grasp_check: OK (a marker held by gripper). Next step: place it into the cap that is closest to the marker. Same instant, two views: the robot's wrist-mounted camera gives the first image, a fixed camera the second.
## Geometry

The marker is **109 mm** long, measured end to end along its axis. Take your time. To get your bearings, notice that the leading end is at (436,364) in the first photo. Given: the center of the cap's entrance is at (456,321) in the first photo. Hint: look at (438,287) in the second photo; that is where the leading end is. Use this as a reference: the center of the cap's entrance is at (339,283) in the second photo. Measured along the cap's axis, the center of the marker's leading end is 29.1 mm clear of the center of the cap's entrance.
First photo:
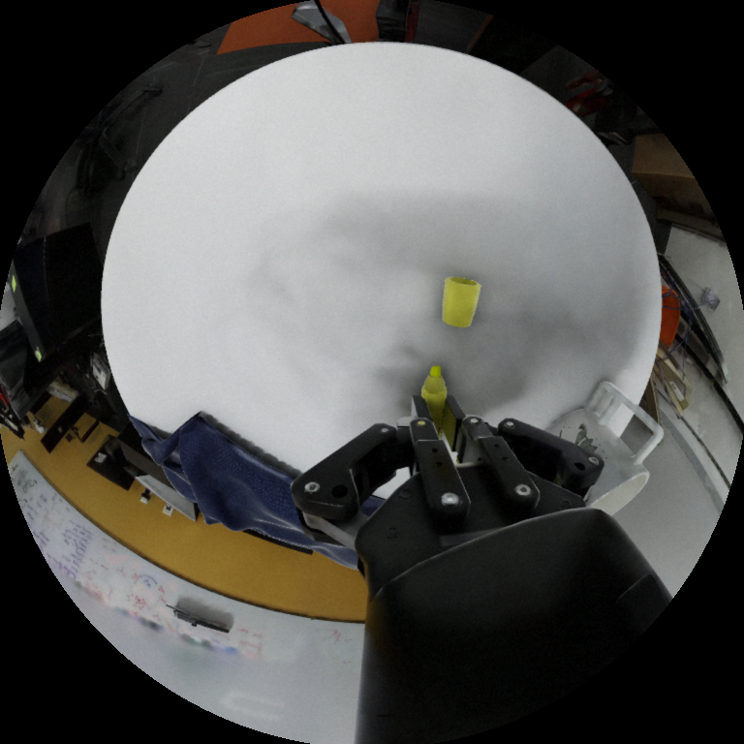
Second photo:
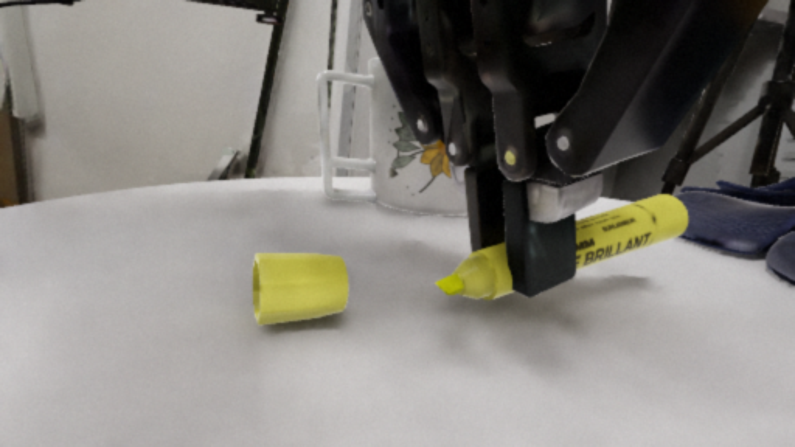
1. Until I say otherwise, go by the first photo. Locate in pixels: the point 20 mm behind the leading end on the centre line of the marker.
(434,394)

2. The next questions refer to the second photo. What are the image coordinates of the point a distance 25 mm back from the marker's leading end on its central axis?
(502,267)

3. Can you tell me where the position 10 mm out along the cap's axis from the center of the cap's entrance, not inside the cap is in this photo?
(372,281)

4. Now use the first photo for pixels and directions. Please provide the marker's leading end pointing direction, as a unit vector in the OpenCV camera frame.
[-0.03, -0.92, -0.38]

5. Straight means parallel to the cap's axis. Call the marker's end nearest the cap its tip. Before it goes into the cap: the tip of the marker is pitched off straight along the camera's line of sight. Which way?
Away from the lens

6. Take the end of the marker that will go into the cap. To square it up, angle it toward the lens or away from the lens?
Toward the lens

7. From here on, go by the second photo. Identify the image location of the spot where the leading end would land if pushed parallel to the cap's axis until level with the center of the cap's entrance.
(346,294)

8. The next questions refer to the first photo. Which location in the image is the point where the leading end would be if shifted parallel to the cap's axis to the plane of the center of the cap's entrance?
(444,320)

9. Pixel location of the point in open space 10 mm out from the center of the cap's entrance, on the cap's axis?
(453,337)

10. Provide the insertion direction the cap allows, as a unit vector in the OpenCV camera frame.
[0.04, -0.83, -0.55]

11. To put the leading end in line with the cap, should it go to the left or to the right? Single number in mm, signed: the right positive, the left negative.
6

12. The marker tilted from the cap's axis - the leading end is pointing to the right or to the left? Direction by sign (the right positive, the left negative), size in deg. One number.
-7

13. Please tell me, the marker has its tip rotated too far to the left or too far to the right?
Too far to the left.

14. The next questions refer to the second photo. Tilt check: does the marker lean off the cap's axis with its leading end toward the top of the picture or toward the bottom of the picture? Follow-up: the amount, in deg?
Down, 12 deg
